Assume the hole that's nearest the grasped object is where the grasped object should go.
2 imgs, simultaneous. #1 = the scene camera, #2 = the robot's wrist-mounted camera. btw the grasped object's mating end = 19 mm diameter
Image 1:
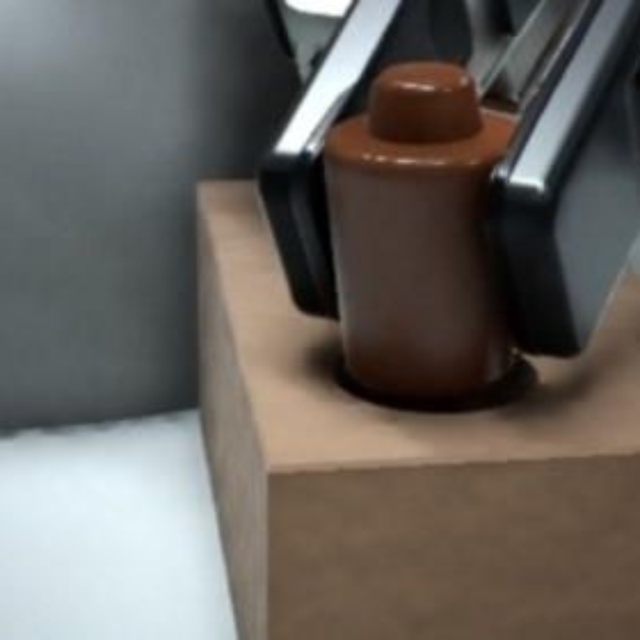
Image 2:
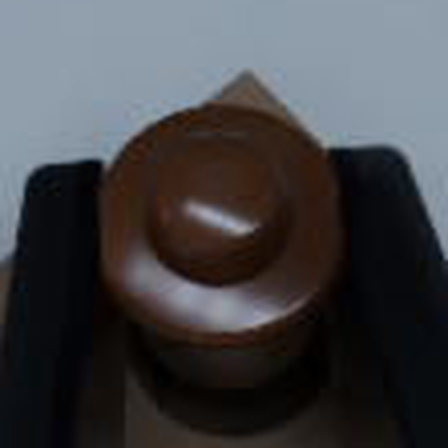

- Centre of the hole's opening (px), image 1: (434, 372)
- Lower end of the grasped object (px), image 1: (429, 363)
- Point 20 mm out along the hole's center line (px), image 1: (441, 183)
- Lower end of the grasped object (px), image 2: (227, 300)
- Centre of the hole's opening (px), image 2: (232, 323)
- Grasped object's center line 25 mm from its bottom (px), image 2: (217, 211)
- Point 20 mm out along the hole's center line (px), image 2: (219, 275)
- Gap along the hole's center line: 1.7 mm
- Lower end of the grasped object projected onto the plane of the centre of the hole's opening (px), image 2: (228, 303)
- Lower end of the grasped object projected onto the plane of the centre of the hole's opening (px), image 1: (428, 379)
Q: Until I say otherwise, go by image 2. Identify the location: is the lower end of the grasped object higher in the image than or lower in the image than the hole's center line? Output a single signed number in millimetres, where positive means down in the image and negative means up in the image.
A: -1.9
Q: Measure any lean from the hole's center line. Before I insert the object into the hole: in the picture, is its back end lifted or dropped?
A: Lifted
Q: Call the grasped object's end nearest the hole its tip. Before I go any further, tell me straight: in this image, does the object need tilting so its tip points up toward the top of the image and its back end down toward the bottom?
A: Yes
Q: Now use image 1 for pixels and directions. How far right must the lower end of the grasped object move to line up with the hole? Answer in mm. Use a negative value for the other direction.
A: 0.6
